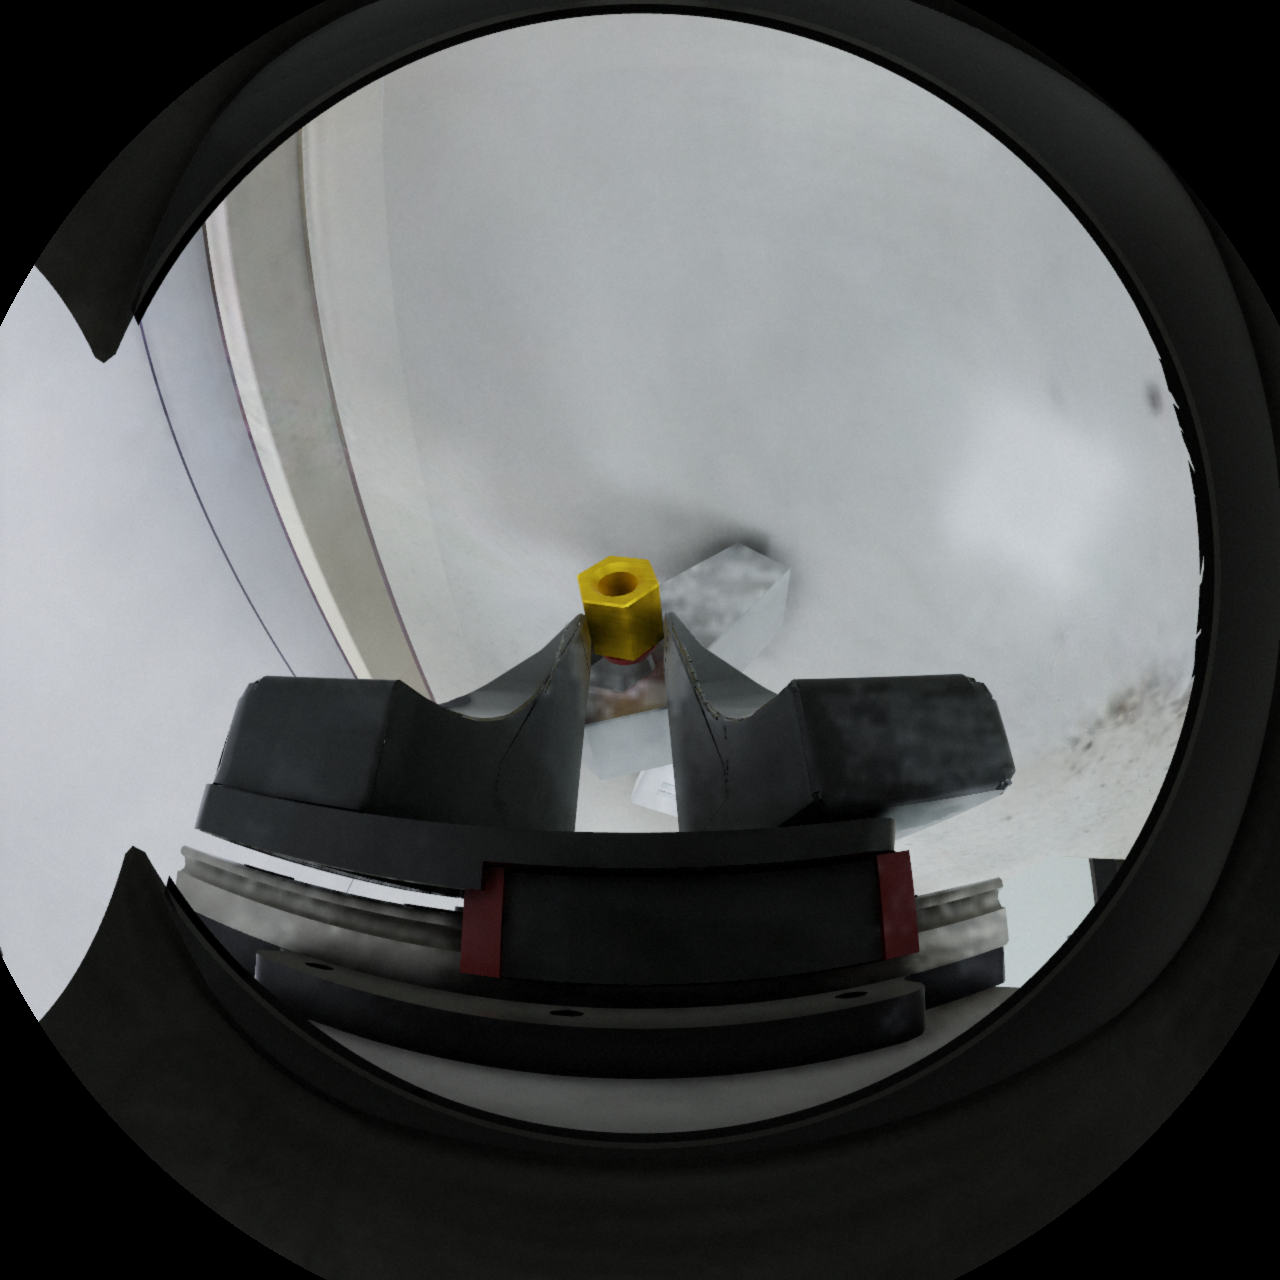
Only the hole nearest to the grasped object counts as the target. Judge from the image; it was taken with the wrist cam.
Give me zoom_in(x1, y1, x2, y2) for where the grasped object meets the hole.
zoom_in(520, 530, 720, 730)
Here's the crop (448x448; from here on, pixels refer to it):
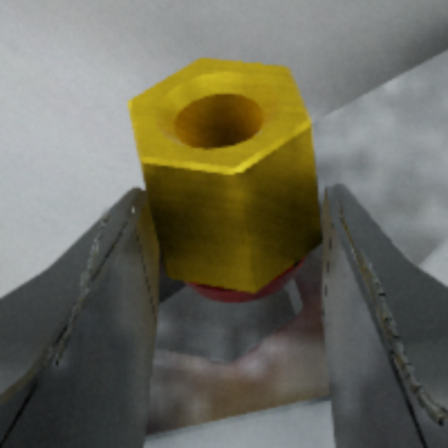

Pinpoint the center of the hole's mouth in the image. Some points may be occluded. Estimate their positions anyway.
(212, 291)

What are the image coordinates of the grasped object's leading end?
(240, 256)

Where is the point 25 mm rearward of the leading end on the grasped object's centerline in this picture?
(218, 121)

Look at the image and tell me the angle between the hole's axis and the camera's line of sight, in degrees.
43°

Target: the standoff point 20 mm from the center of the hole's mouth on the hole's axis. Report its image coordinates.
(193, 187)

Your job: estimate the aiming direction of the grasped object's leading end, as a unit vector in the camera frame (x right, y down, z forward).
[0.10, 0.70, 0.71]

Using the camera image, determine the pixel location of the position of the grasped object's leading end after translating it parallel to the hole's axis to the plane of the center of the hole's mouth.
(242, 270)

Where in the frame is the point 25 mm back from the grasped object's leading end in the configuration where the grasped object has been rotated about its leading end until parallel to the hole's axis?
(221, 120)

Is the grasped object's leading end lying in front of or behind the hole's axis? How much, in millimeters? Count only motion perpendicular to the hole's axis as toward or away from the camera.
Behind, 3 mm

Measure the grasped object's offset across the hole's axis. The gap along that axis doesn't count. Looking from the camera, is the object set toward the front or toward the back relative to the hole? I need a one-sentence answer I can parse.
It is set toward the back.
